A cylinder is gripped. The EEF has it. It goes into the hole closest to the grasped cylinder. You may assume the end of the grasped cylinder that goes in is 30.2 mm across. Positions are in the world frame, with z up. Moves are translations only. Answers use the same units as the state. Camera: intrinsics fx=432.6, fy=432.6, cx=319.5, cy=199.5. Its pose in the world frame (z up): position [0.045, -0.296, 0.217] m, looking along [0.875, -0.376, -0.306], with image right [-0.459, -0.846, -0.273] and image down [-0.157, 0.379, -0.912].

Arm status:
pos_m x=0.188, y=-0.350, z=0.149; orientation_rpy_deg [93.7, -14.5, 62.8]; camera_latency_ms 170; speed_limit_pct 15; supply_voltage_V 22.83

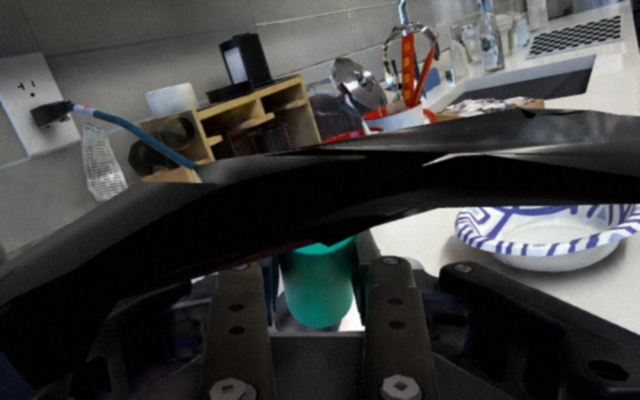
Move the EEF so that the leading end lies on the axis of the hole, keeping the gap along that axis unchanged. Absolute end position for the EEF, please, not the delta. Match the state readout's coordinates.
x=0.188, y=-0.345, z=0.149
